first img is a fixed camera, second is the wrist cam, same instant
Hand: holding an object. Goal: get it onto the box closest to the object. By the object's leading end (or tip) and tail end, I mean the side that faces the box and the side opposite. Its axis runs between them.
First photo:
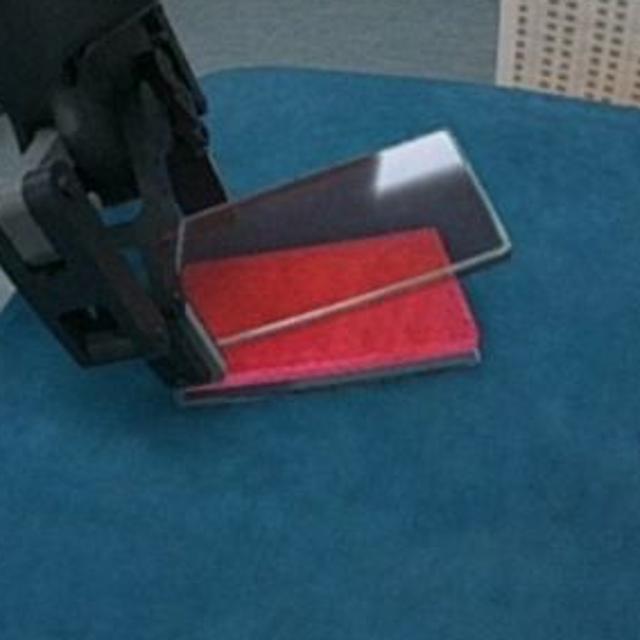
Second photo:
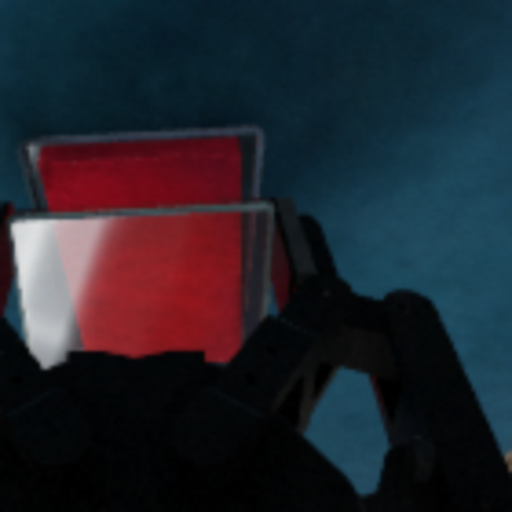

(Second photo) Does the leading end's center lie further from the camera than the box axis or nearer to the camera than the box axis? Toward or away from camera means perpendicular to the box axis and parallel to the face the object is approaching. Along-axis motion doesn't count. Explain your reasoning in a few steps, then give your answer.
The second photo: leading end at [150, 361], box at [153, 276]
The first photo: leading end at [324, 239], box at [321, 297]
Let g be the gap along the axis, d the offset away from the second photo's camera, and s the offset to the right in the second photo
s ≈ -0.6 mm
In the second photo it looks 28.5 mm out along the axis: 0.78 g + 0.62 d = 28.5
In the first photo it looks 3.3 mm across the axis (right is positive): 1.0 d + 0.02 s = 3.3
Solving: g = 33.9 mm, d = 3.3 mm
Answer: further
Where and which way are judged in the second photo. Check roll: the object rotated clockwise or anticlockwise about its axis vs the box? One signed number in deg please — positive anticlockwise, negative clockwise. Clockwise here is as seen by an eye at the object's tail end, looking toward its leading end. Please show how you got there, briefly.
Across its leading end, its midline runs from [35, 365] to [268, 358]
Matched to the box, that would run from [35, 367] to [268, 356]
So it's rolled about 1° clockwise
Answer: -1
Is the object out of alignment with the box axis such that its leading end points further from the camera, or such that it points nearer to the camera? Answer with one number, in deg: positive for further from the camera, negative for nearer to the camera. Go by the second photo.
+16
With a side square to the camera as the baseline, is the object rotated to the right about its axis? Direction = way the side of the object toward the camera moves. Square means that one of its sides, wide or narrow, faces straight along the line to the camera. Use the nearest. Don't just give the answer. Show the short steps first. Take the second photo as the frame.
Across its leading end, its midline runs from [35, 365] to [268, 358]
Square to the camera, that would run from [34, 360] to [267, 363]
So it's rolled about 3° to the left
Answer: no
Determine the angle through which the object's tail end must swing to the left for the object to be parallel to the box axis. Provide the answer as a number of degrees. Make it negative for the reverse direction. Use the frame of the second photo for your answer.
0
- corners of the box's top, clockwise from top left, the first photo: [185, 262], [435, 226], [480, 337], [178, 380]
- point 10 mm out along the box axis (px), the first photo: [319, 281]
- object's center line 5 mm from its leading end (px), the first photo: [319, 230]
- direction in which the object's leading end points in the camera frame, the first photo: [0.43, 0.68, 0.59]
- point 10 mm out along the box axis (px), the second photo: [153, 298]
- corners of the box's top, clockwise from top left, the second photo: [35, 162], [245, 151], [241, 361], [87, 365]
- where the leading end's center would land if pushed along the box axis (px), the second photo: [151, 281]
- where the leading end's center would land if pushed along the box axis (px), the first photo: [328, 298]
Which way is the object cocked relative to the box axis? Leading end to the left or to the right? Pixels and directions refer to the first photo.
right
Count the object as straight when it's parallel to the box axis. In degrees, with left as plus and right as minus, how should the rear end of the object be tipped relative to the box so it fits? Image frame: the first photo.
-16°
